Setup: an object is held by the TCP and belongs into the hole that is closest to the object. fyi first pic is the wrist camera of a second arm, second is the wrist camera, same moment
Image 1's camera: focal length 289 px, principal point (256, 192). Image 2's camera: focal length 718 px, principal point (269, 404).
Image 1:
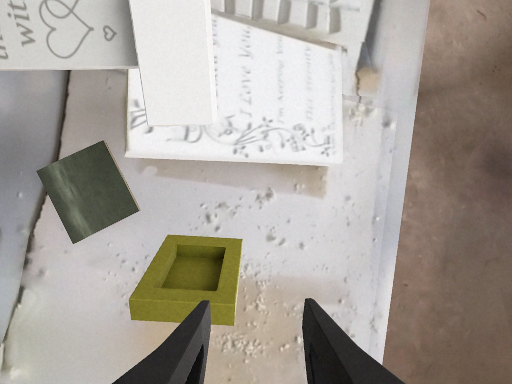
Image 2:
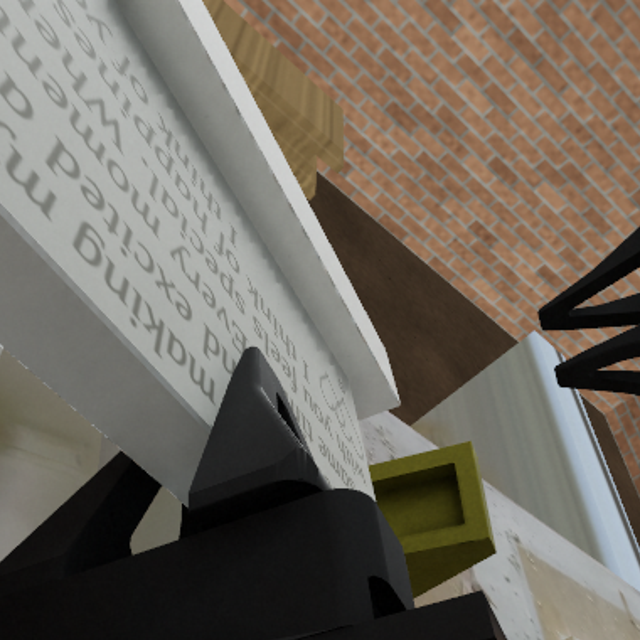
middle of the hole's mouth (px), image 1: (193, 265)
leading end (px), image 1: (186, 120)
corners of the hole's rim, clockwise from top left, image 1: (175, 244), (226, 247), (216, 291), (153, 287)
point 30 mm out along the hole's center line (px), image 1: (192, 228)
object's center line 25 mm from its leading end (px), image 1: (182, 75)
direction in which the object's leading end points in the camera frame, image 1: [0.02, 0.93, 0.36]
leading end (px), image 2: (346, 394)
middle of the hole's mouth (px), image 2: (413, 502)
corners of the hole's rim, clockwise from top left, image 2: (367, 482), (454, 462), (465, 524), (371, 543)
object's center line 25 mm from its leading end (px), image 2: (326, 363)
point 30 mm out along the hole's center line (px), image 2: (397, 473)
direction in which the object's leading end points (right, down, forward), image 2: [0.43, 0.55, 0.72]
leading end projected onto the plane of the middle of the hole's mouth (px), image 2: (410, 506)
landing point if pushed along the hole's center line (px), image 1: (190, 263)

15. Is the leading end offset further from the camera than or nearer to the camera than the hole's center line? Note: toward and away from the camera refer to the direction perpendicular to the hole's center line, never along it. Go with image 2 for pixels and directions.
nearer

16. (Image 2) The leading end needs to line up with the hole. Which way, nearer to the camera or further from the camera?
further

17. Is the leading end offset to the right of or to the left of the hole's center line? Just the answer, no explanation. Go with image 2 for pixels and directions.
left

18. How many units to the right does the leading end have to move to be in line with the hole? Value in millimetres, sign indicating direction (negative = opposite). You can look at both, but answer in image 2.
2.9

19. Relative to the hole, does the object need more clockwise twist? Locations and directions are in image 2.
Yes.

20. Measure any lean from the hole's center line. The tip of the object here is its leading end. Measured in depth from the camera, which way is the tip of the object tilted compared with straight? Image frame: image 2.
Away from the camera

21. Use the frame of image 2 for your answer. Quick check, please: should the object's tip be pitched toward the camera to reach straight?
Yes

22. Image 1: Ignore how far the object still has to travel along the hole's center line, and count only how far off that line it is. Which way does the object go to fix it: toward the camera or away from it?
Toward the camera, 2.7 mm.

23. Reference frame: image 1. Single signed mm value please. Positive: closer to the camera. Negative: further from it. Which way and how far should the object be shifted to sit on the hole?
2.7

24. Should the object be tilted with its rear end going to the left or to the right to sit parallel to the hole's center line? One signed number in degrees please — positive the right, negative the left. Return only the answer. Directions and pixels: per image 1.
4
